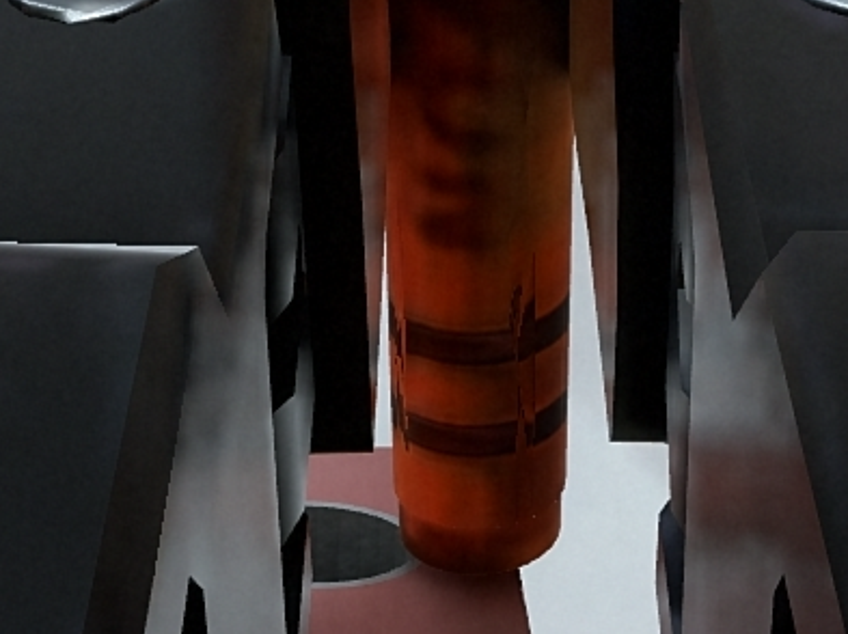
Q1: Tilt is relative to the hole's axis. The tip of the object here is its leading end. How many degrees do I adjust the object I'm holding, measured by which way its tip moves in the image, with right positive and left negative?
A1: -4°
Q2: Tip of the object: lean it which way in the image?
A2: Left
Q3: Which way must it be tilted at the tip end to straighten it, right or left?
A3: left
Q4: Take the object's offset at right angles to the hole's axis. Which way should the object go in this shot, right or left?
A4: It should go left.
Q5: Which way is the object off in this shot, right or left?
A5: It's off to the right.
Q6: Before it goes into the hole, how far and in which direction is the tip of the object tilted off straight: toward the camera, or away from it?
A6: 17° away from the camera
